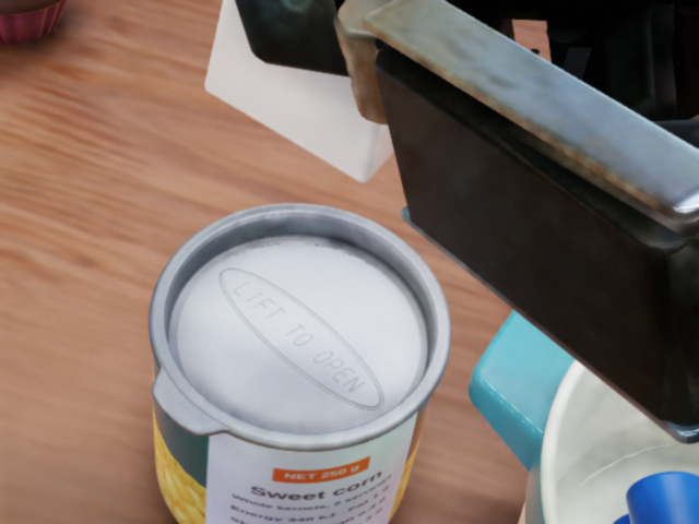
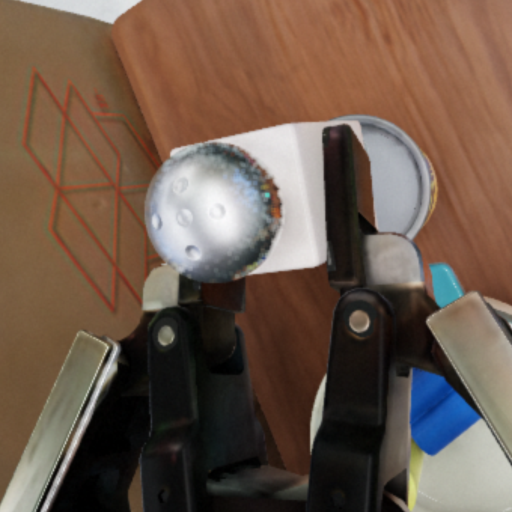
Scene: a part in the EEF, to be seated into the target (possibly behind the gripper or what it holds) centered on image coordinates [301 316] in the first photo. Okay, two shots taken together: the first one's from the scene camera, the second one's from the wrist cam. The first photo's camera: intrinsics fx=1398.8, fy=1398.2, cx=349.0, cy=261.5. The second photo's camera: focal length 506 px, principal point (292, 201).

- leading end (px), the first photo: (335, 86)
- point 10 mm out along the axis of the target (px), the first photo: (305, 288)
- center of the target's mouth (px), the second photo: (352, 190)
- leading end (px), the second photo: (315, 187)
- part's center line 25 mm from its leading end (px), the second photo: (288, 194)
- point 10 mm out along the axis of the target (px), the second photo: (346, 190)
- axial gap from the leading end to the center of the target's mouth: 65.7 mm
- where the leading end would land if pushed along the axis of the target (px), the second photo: (360, 187)
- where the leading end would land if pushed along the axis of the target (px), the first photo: (308, 303)

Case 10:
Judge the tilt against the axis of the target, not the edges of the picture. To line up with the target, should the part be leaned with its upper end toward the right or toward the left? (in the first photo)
Its upper end should be leaned toward the left.

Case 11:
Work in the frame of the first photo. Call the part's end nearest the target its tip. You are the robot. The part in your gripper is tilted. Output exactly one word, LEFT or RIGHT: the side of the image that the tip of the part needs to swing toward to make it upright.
RIGHT

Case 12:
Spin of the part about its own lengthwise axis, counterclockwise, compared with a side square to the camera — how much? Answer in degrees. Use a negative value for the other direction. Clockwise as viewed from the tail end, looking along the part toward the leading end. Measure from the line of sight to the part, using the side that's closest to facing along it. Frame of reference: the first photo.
-25

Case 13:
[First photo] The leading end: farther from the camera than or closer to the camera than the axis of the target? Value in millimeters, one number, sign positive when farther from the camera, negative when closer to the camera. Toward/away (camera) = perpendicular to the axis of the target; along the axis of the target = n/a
3.9

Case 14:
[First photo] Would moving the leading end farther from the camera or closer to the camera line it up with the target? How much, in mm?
3.9 mm closer

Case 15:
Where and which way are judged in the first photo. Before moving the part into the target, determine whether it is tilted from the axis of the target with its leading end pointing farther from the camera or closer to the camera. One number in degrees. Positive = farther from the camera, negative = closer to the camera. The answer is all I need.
1

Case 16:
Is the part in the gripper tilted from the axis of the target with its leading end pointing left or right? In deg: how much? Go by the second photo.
1° left

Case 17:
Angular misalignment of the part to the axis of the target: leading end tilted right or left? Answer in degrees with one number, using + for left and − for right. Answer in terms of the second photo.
1

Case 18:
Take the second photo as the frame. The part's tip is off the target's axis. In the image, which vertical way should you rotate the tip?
Down

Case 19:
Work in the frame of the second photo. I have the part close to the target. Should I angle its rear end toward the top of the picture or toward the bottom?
Top
